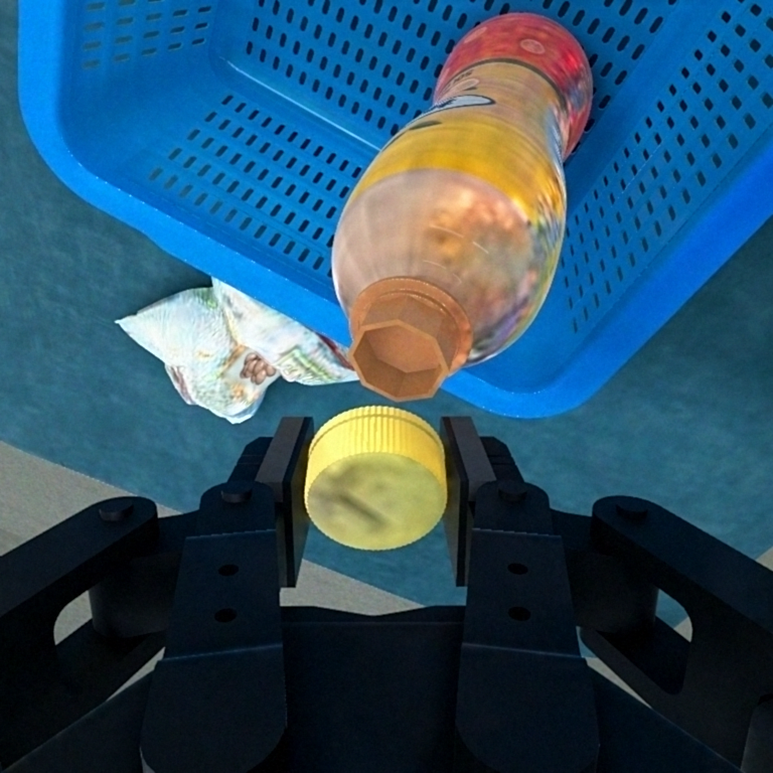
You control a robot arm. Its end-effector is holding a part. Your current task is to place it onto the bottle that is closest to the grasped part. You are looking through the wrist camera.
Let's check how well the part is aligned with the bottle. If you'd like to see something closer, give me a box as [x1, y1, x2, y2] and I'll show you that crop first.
[260, 250, 560, 550]
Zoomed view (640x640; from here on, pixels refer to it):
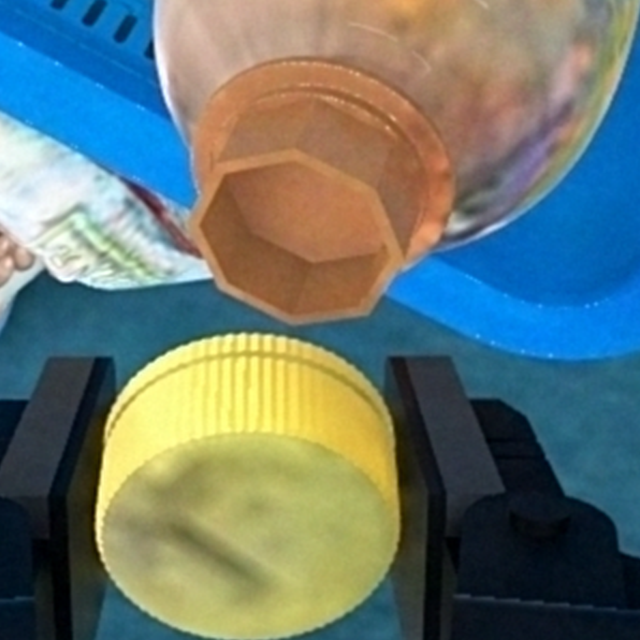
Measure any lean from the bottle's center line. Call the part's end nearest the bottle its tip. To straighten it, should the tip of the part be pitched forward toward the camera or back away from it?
The tip should be pitched forward toward the camera.
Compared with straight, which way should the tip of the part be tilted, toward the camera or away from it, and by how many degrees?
Toward the camera, 10°
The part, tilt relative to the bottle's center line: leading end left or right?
Left
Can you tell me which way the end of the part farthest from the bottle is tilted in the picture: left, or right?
Right
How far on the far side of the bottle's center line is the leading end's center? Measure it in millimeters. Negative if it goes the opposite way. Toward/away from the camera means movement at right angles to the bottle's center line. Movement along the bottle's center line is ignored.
9.6
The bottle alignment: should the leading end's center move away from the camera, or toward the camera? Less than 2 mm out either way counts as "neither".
Toward
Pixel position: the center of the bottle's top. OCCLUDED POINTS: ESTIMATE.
(292, 241)
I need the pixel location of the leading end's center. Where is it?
(249, 448)
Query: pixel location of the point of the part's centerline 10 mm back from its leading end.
(249, 515)
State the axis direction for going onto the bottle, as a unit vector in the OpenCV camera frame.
[0.26, -0.63, 0.73]
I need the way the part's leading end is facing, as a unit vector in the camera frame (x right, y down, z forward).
[-0.01, -0.58, 0.82]
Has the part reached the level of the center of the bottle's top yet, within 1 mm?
No
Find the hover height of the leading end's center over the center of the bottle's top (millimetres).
22.3 mm
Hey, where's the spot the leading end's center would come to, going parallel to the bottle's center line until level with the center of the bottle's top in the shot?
(301, 312)
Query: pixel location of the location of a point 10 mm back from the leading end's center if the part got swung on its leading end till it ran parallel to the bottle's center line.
(222, 519)
